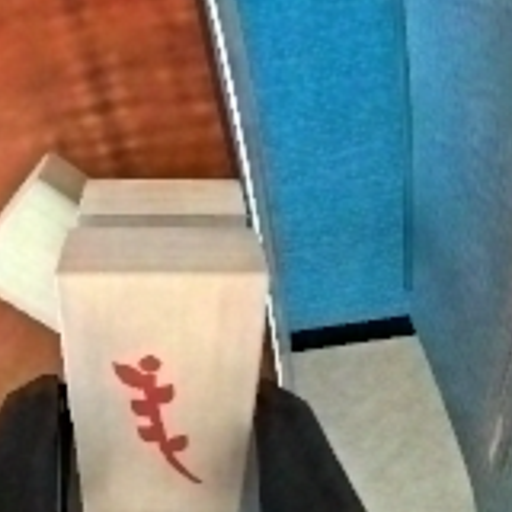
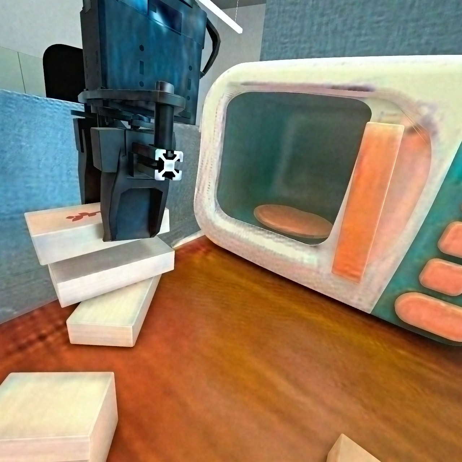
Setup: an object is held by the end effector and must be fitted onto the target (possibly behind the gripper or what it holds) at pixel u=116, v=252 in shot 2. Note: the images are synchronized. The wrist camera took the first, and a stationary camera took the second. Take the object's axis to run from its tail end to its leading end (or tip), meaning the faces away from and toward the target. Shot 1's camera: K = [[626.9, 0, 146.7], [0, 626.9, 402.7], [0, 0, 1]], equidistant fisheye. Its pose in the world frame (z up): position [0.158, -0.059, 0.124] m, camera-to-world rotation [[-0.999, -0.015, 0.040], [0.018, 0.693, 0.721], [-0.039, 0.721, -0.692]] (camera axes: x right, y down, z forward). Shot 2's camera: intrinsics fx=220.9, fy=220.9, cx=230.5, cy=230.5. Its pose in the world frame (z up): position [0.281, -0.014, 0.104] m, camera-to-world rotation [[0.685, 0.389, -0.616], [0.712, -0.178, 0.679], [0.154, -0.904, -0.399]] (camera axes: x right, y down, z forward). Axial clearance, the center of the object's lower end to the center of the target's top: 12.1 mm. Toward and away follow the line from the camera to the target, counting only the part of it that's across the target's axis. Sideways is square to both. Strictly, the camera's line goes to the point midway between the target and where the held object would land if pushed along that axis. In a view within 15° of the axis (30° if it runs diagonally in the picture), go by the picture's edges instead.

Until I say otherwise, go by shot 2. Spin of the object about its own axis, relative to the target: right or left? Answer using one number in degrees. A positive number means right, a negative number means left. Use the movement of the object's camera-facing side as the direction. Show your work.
Across its leading end, its midline runs from x=36, y=251 to x=158, y=223
Matched to the target, that would run from x=36, y=251 to x=158, y=223
So it's rolled about 0°
Final answer: 0
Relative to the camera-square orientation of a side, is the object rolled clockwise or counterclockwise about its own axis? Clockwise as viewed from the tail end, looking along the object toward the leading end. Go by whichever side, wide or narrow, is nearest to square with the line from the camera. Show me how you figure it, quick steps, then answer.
Across its leading end, its midline runs from x=36, y=251 to x=158, y=223
Square to the camera, that would run from x=36, y=244 to x=162, y=227
So it's rolled about 13° counterclockwise
Final answer: Counterclockwise
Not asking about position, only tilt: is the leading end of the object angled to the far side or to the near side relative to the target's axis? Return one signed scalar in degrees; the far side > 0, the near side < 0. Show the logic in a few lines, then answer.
If it were straight, the object would be seen about 64° from end-on
It's seen about 64° from end-on
Its tail end leans 64 - 64 = 0°
Final answer: 0
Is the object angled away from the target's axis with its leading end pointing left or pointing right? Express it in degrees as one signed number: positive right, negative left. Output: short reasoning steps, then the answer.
Leading end at x=107, y=235
10 mm back along its center line: x=104, y=218
If it were straight, that would be at x=105, y=218
The difference has a component of 1.6 px left
At about 2.15 px/mm, that's 1.6 / 2.15 = 0.7 mm
Its tail end leans asin(0.7 / 10) = 4° that way, so its leading end points right
Final answer: +4
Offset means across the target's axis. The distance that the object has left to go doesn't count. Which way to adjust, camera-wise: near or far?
Far.
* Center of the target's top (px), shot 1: x=162, y=350
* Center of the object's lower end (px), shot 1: x=162, y=378
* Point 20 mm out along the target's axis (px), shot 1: x=160, y=425
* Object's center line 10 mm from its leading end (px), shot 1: x=161, y=416
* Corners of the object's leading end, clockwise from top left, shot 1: x=66, y=227, x=258, y=227, x=230, y=487, x=93, y=486
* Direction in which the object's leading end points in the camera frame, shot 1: [0.02, -0.67, 0.74]
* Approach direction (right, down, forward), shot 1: [0.04, -0.72, 0.69]
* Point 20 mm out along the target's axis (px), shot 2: x=114, y=220
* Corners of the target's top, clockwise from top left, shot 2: x=44, y=253, x=153, y=232, x=175, y=251, x=55, y=283
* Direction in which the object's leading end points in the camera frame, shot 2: [-0.09, 0.90, 0.43]
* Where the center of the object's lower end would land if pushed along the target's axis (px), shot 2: x=108, y=253
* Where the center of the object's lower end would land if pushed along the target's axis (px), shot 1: x=163, y=335
